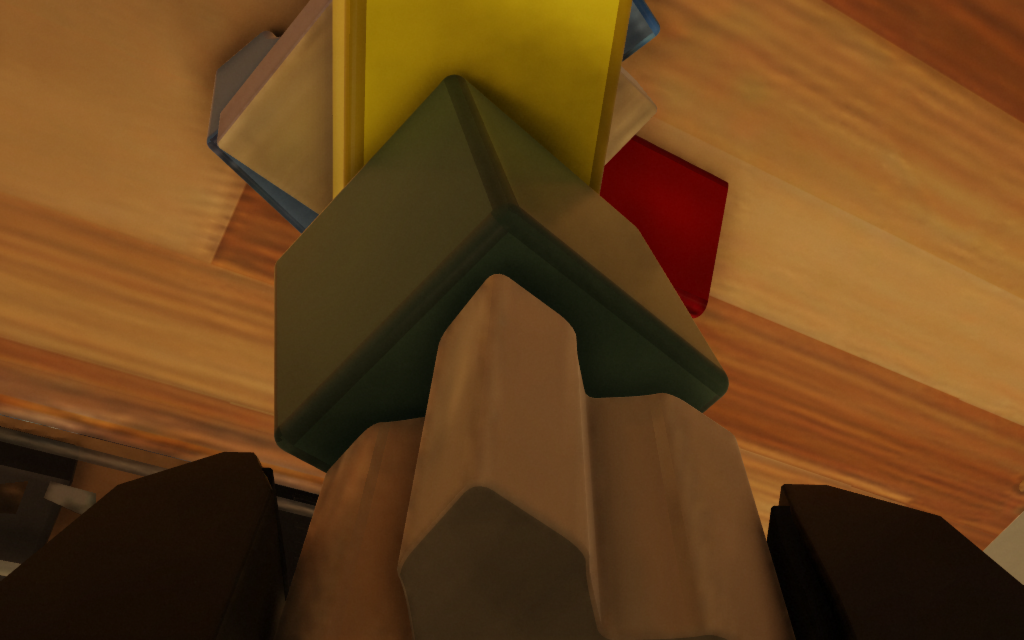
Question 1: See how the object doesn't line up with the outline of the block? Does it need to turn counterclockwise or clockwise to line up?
clockwise
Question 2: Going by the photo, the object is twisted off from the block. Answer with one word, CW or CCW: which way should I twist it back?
CW
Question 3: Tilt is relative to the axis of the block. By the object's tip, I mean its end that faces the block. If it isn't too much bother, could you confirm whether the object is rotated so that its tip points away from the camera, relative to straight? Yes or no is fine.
Yes
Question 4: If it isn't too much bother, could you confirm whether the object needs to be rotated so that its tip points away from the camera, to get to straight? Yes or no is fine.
No
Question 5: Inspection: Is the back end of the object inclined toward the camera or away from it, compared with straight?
The back end is inclined 9° toward the camera.
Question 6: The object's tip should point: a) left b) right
a
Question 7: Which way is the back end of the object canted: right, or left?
It's canted left.
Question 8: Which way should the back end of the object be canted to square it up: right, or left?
It should be canted right.
